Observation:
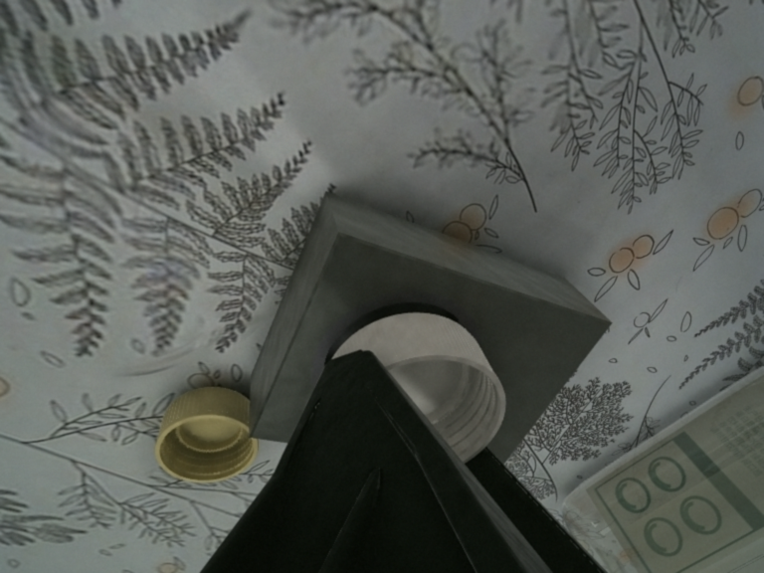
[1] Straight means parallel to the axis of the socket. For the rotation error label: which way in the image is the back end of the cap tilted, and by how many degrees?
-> Left, 2°

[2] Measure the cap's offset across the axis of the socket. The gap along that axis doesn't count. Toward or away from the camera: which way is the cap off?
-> Toward the camera

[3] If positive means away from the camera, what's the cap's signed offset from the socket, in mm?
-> -5 mm

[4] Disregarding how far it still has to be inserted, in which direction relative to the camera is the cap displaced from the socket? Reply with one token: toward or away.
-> toward
